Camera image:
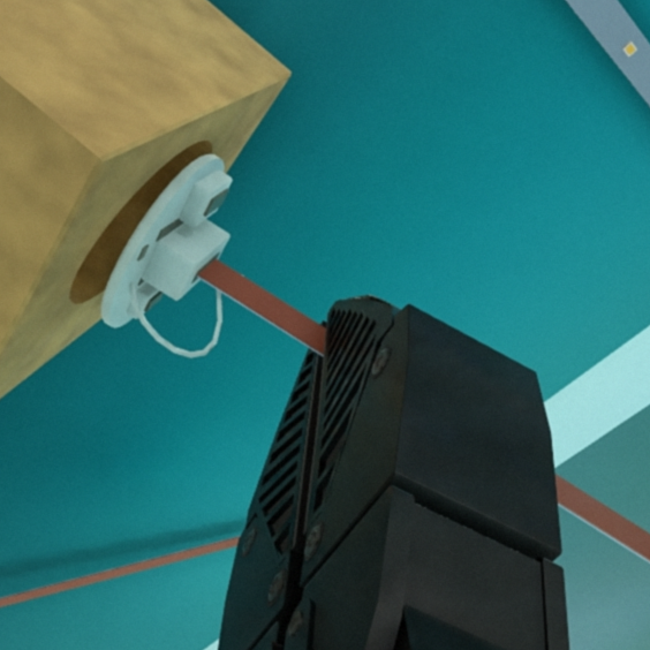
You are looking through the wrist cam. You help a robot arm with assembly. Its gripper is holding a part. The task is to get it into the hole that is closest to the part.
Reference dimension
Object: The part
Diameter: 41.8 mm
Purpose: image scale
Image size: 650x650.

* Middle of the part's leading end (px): [160, 238]
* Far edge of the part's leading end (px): [176, 251]
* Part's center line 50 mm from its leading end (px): [359, 364]
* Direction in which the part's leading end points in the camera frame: [-0.84, -0.54, -0.03]
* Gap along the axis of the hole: 4.1 mm
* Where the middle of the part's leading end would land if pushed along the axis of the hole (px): [145, 226]

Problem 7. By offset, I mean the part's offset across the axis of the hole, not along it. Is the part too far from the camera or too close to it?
Too far from the camera, by 2.3 mm.

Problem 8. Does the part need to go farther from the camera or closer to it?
Closer to the camera, by 2.3 mm.

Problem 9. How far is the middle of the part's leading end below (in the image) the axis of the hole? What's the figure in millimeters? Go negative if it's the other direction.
0.3

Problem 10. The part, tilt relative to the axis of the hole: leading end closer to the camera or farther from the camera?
Farther

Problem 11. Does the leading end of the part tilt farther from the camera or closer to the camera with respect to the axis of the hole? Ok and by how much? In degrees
Farther, 3 deg

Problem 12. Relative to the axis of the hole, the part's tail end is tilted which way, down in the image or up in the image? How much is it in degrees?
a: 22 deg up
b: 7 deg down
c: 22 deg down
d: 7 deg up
d

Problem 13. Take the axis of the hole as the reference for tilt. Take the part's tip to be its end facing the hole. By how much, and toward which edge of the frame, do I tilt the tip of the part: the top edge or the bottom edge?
7° toward the top edge
